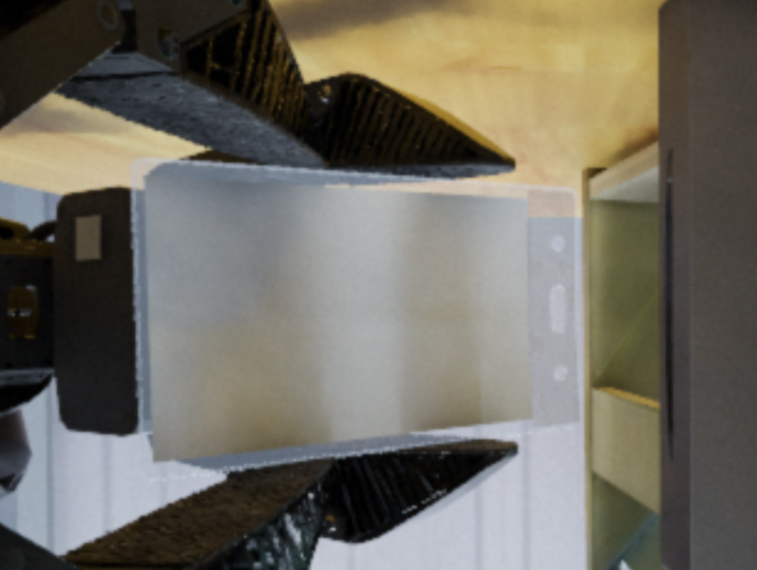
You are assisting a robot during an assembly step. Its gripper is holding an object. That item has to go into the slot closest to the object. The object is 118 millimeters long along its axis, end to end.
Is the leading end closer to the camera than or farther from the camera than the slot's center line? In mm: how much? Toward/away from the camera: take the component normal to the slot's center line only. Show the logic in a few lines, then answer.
Leading end at [578, 307], slot at [668, 305]
Gap along the axis ≈ 21.0 mm
Pushed straight in, it lands at [640, 307]
Its miss has a component of 27.9 px farther from the camera
Scale that way ≈ 1.29 px/mm
Offset = 27.9 / 1.29 = 21.6 mm
=> 21.6 mm farther
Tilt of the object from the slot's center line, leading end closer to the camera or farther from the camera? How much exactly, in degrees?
12 degrees farther
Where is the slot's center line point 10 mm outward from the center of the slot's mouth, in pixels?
[637, 305]
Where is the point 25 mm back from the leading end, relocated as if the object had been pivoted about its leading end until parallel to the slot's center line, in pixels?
[500, 308]
